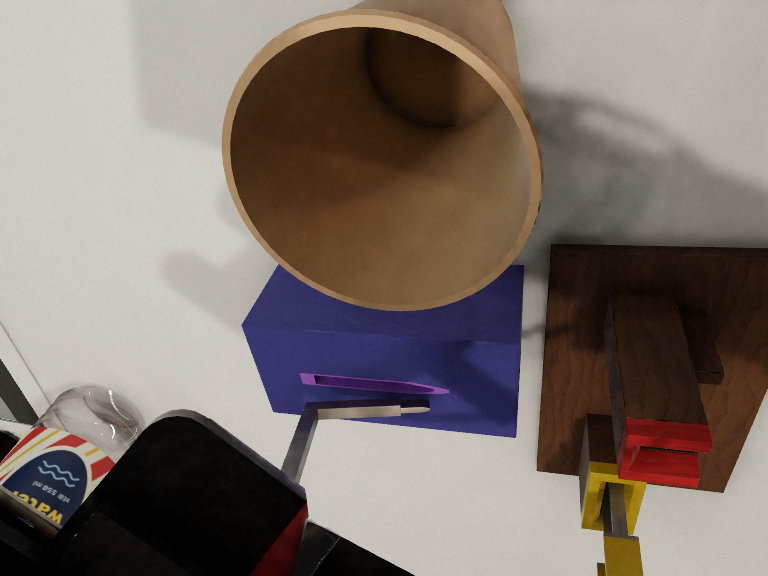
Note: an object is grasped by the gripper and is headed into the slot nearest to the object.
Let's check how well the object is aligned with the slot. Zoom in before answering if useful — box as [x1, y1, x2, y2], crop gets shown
[230, 296, 510, 576]
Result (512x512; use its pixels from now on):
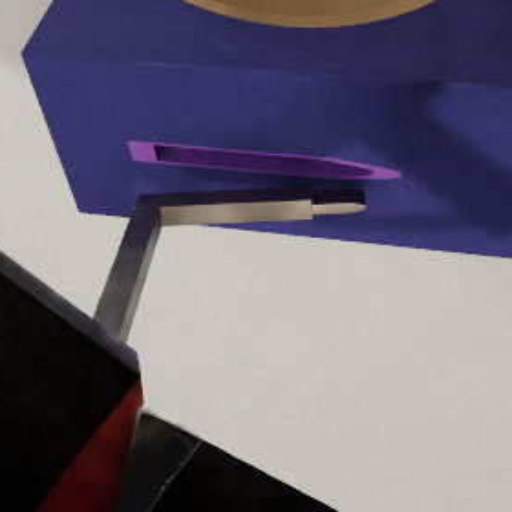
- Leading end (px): (251, 198)
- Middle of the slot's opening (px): (261, 162)
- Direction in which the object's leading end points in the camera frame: [0.03, -0.25, 0.97]
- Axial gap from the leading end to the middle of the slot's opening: 7.2 mm
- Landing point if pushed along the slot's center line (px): (259, 174)
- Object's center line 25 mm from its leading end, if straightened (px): (222, 291)
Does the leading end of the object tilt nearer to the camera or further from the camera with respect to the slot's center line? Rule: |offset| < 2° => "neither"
Further
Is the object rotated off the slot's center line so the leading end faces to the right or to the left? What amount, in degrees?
4° left
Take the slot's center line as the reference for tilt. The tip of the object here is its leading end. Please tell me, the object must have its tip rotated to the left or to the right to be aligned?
To the right.
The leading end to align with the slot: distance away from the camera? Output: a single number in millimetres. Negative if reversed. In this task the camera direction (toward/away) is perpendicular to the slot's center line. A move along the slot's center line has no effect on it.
-4.3
